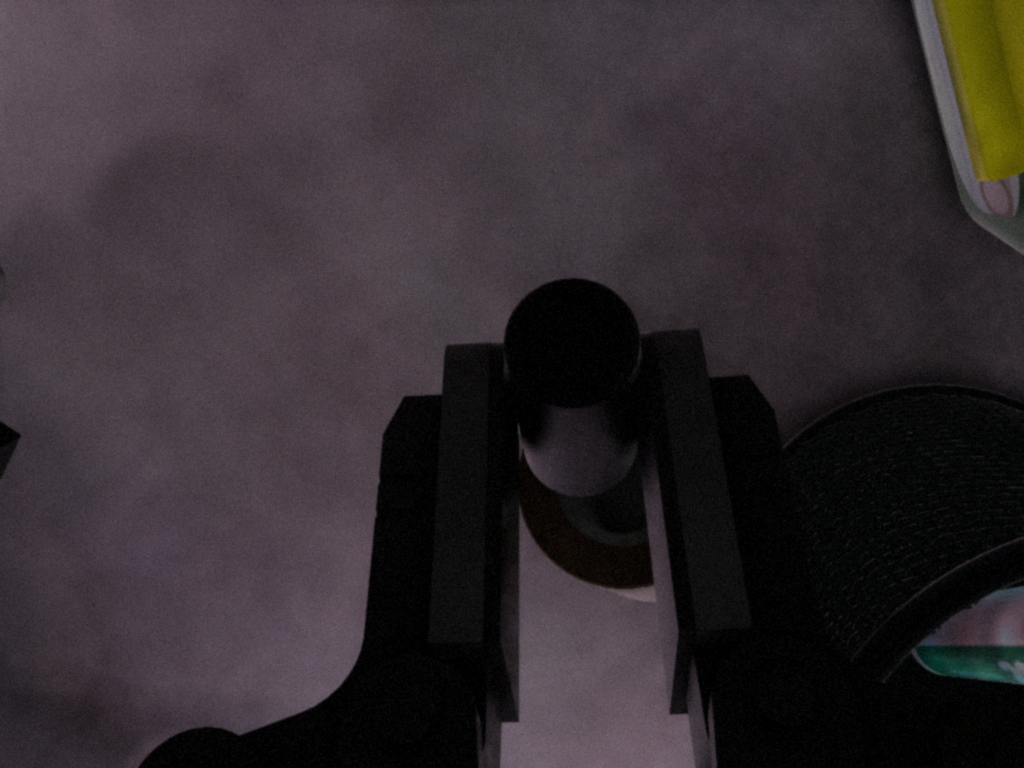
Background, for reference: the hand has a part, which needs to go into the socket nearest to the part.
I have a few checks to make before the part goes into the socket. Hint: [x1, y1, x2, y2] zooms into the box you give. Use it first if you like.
[460, 240, 830, 610]
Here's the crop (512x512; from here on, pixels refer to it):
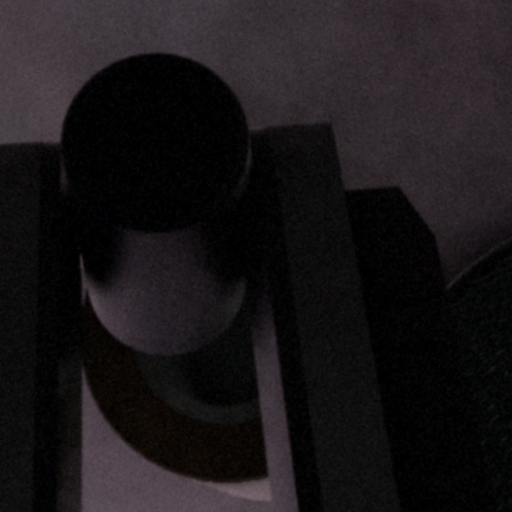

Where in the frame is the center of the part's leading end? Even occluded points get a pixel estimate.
(166, 278)

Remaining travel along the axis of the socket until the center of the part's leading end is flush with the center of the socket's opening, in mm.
Unclear from nearly end-on: about 11 to 29 mm. A look from the side would settle it.

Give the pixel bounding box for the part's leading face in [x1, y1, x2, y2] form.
[87, 202, 245, 355]

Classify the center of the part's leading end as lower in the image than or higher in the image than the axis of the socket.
Higher

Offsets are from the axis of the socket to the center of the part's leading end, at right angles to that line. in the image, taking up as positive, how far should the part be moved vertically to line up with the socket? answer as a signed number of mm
-1.8 mm

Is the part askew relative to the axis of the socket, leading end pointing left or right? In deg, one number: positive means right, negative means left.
-9.5

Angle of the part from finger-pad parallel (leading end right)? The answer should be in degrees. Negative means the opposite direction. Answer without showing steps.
0.4

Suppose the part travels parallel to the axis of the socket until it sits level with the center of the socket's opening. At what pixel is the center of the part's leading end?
(200, 314)

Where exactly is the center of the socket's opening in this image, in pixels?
(224, 329)

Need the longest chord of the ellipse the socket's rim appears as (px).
152 px

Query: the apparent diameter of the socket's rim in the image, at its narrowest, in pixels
149 px

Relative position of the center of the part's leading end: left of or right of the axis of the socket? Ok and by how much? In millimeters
Left, 2.6 mm

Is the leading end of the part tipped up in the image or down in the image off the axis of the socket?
Down

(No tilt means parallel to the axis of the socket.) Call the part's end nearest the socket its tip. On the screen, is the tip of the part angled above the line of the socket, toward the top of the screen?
No
